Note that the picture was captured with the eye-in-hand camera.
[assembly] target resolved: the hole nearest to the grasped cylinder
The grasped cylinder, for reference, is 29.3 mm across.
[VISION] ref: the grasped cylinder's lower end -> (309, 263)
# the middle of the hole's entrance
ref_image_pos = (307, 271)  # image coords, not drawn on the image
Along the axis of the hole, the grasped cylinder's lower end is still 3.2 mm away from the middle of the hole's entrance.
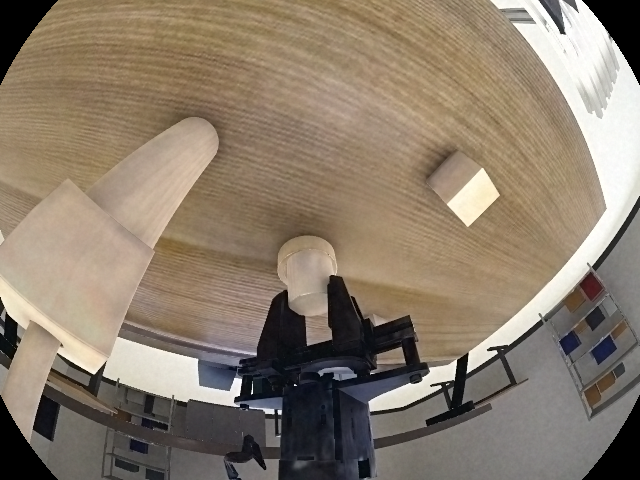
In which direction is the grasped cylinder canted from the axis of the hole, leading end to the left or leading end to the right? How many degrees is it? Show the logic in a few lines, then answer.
Leading end at (309, 263)
30 mm back along its center line: (313, 304)
If it were straight, that would be at (312, 300)
The difference has a component of 0.8 px to the right
At about 1.74 px/mm, that's 0.8 / 1.74 = 0.5 mm
Its tail end leans asin(0.5 / 30) = 1° that way, so its leading end points to the left
Answer: Left, 1 degree
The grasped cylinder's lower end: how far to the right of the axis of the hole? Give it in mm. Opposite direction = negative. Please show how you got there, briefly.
Leading end at (309, 263), hole at (307, 271)
Gap along the axis ≈ 3.2 mm
Pushed straight in, it lands at (308, 260)
Its miss has a component of 2.3 px to the right
Scale that way ≈ 1.47 px/mm
Offset = 2.3 / 1.47 = 1.6 mm
Answer: +1.6
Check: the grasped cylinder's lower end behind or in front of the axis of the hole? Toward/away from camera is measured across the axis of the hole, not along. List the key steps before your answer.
Leading end at (309, 263), hole at (307, 271)
Gap along the axis ≈ 3.2 mm
Pushed straight in, it lands at (308, 260)
Its miss has a component of 11.4 px toward the viewer
Scale that way ≈ 1.02 px/mm
Offset = 11.4 / 1.02 = 11.2 mm
Answer: In front
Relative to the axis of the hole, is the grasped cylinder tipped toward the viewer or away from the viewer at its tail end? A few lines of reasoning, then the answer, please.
Leading end at (309, 263)
30 mm back along its center line: (313, 304)
If it were straight, that would be at (312, 300)
The difference has a component of 3.9 px away from the viewer
At about 1.0 px/mm, that's 3.9 / 1.0 = 3.9 mm
Its tail end leans asin(3.9 / 30) = 7° that way, so its leading end points toward the viewer
Answer: Away
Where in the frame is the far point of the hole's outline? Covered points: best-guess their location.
(308, 286)
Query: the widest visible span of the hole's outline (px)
47 px
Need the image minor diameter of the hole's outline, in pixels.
32 px
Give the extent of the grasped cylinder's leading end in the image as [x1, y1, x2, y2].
[286, 249, 331, 276]
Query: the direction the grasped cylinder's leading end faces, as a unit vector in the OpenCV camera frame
[-0.11, -0.73, 0.67]
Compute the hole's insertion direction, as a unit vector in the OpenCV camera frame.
[-0.10, -0.64, 0.77]
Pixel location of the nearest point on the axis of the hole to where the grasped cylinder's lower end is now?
(307, 275)
